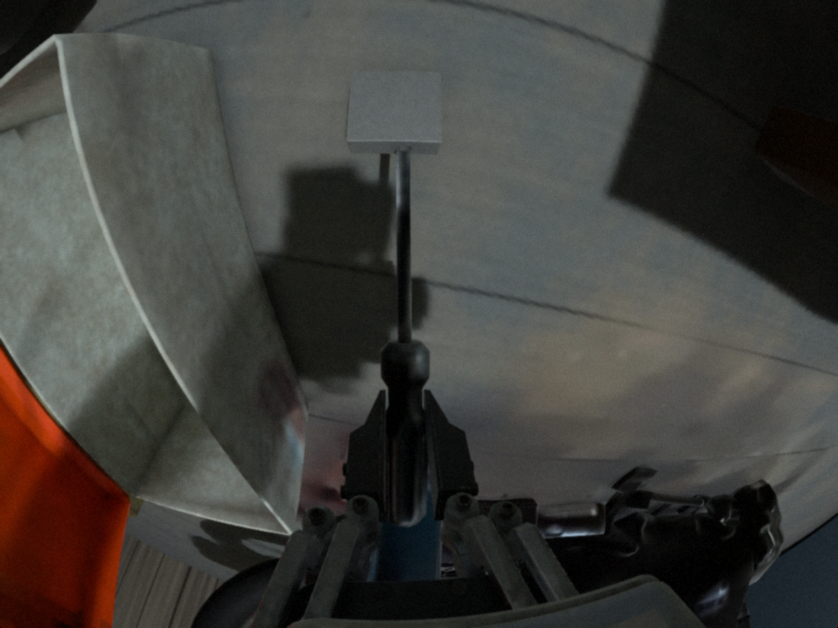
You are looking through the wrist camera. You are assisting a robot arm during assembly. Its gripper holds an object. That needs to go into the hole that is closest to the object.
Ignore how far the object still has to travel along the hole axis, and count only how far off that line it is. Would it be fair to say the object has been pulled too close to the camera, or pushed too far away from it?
pulled
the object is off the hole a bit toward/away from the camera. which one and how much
toward, 2.1 mm
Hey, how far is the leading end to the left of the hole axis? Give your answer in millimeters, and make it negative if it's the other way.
0.1
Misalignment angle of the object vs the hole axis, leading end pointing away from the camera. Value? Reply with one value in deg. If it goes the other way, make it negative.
-4
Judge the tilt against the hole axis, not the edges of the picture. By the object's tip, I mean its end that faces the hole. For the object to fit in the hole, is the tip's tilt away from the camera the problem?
No
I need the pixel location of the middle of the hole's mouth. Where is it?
x=403, y=148
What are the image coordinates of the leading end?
x=403, y=151
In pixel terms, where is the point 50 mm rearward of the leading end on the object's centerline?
x=401, y=271
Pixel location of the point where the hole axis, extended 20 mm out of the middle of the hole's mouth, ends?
x=402, y=193
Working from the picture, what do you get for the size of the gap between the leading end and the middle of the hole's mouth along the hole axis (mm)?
2.0 mm
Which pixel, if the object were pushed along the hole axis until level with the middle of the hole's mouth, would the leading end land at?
x=403, y=146
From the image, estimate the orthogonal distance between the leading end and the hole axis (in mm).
2.1 mm
